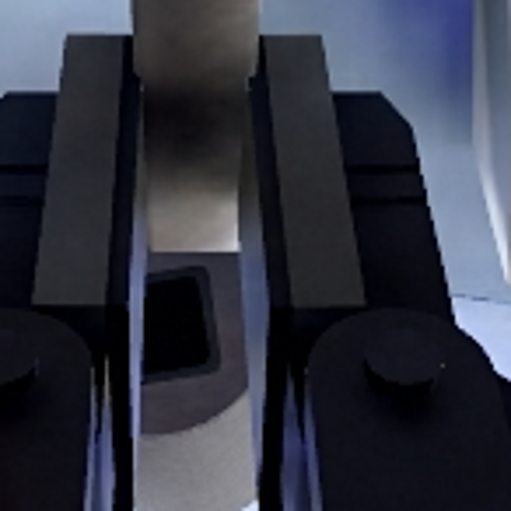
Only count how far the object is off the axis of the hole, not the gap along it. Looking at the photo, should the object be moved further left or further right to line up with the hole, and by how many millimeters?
Further left, 7.8 mm
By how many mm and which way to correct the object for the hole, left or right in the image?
7.8 mm left
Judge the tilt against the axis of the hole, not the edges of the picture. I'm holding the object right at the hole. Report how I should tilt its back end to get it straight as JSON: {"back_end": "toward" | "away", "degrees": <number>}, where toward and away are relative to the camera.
{"back_end": "away", "degrees": 3}
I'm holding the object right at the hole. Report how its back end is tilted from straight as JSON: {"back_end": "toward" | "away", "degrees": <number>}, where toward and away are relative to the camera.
{"back_end": "toward", "degrees": 3}
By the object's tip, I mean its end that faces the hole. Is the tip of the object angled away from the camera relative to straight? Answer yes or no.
yes
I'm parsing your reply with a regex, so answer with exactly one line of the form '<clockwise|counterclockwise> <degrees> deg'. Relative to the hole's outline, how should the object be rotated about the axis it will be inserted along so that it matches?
counterclockwise 6 deg
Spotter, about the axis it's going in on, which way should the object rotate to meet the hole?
Counterclockwise
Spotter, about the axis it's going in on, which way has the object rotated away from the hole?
Clockwise
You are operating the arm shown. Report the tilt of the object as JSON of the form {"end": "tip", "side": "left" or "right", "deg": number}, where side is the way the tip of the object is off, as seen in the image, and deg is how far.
{"end": "tip", "side": "left", "deg": 6}
